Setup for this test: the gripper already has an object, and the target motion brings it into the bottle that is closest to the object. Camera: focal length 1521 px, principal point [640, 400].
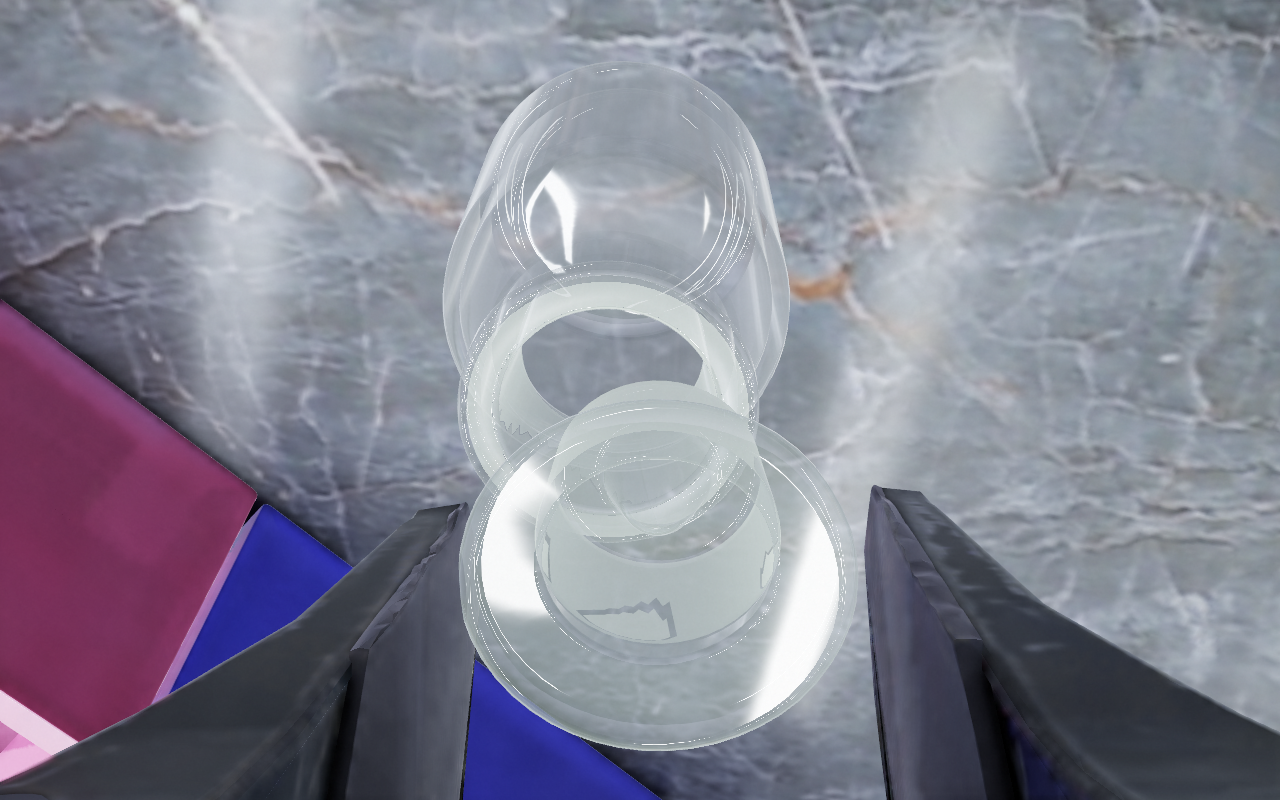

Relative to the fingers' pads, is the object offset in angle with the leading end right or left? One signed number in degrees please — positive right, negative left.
0

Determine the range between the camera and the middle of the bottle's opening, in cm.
17.0 cm

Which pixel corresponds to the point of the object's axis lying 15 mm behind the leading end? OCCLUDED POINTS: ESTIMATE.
[657, 545]

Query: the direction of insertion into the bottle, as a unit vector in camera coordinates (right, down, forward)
[0.01, -0.42, 0.91]

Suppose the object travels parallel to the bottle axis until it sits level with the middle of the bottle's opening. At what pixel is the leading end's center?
[657, 440]

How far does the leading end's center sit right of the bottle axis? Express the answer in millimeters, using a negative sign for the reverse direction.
5.7

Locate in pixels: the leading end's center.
[657, 474]

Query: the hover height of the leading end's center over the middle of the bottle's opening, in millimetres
8.3

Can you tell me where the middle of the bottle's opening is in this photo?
[608, 413]

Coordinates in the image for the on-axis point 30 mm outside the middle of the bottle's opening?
[597, 549]

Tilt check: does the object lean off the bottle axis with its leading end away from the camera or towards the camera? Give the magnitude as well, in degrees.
0 degrees

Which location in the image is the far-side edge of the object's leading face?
[652, 564]

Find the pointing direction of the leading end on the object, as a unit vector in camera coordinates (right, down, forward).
[0.01, -0.43, 0.91]

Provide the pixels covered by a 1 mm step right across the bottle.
8.9

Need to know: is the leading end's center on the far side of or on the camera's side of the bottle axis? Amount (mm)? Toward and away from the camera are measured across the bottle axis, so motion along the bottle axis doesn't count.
3.1 mm to the far side

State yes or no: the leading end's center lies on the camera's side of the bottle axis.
No

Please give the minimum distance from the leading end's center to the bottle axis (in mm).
6.4
